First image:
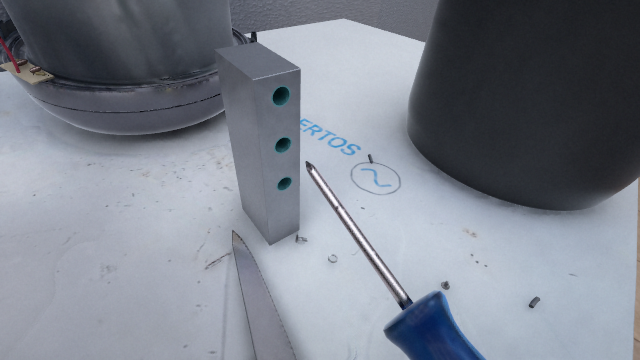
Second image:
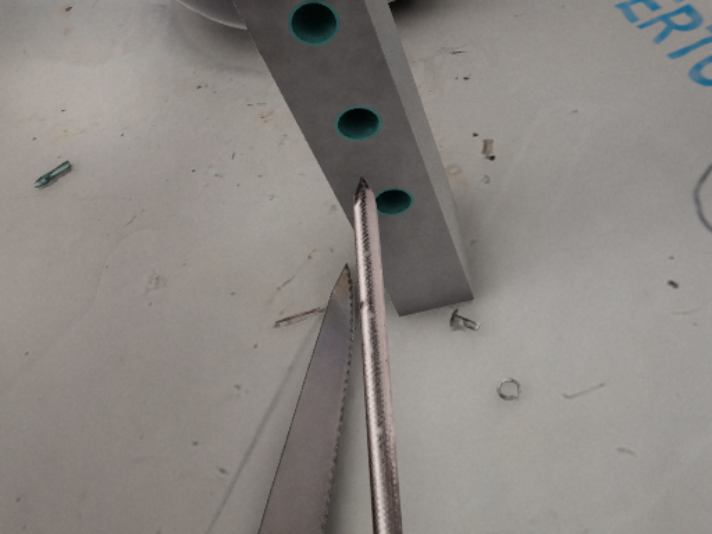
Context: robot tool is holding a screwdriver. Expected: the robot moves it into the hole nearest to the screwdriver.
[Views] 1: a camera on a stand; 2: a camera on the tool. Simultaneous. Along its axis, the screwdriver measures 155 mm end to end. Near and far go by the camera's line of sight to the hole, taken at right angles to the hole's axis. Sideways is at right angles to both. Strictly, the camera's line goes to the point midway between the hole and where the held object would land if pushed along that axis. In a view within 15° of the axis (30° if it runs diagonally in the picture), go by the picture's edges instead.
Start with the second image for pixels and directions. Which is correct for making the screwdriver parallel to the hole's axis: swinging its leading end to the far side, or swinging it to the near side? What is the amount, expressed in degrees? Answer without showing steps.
13° to the far side

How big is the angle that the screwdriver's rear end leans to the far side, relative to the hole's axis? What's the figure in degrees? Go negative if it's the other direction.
13

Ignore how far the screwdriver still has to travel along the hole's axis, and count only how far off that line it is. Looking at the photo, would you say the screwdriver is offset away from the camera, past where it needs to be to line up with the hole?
No

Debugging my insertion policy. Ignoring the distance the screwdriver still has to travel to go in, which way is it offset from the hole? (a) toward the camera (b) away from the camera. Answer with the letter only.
a
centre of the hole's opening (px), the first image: (283, 145)
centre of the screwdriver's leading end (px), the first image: (306, 161)
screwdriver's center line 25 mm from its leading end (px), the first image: (336, 204)
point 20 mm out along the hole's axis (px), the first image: (306, 167)
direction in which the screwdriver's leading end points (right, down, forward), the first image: [-0.52, -0.73, 0.45]
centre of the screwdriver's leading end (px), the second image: (362, 178)
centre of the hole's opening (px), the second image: (358, 124)
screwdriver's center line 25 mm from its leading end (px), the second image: (370, 297)
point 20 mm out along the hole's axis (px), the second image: (363, 191)
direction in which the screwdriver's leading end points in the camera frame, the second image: [-0.05, -0.90, 0.43]
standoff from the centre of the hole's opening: 18.6 mm
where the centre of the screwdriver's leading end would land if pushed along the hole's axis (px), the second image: (357, 116)
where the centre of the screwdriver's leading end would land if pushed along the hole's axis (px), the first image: (283, 141)
